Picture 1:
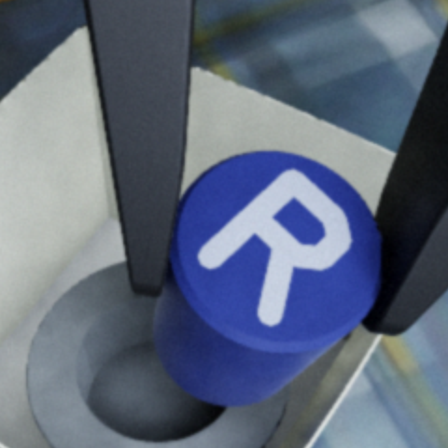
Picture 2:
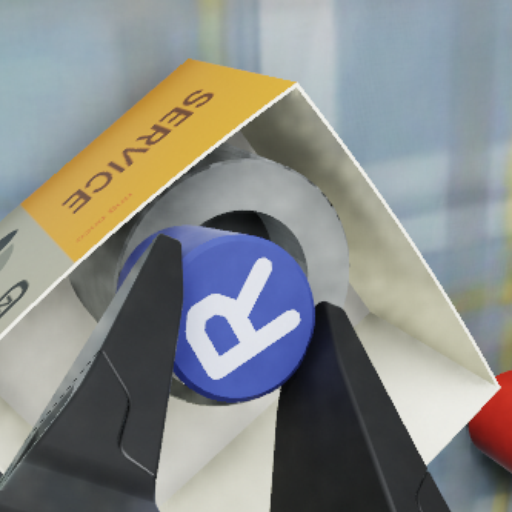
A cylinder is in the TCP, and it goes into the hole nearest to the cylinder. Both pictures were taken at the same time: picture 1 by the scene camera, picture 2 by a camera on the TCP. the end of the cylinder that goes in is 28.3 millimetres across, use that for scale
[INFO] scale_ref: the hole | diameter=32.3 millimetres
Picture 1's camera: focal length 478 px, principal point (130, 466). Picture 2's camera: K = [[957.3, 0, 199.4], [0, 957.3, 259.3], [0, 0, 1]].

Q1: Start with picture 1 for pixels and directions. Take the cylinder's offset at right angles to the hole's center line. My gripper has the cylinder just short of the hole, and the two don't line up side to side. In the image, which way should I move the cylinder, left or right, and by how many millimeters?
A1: Left, 12.7 mm
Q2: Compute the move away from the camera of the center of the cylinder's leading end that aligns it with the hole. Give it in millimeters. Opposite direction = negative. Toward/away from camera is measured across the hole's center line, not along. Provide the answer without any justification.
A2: -4.9
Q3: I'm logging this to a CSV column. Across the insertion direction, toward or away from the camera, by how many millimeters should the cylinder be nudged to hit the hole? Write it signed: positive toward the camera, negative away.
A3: 4.9
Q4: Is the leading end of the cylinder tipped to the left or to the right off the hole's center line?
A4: left
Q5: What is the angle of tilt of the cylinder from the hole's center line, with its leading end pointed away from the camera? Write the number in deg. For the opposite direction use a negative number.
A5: 8.0
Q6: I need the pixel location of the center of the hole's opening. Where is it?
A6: (156, 365)
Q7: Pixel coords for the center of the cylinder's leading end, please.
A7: (227, 335)
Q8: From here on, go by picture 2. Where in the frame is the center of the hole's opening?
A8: (237, 287)
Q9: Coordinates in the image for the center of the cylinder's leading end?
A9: (185, 297)
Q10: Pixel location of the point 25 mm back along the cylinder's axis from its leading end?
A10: (230, 317)
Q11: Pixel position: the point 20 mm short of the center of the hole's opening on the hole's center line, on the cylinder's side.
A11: (281, 319)
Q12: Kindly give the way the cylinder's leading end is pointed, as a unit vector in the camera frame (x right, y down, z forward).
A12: [-0.32, -0.10, 0.94]
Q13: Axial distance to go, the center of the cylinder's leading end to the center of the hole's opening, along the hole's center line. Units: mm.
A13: 5.6 mm
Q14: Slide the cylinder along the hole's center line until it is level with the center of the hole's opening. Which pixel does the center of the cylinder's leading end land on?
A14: (175, 289)
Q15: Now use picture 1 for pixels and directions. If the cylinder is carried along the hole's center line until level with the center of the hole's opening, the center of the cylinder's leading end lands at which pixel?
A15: (223, 350)
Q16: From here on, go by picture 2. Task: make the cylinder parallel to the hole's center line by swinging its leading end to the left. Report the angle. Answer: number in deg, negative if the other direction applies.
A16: 2.4
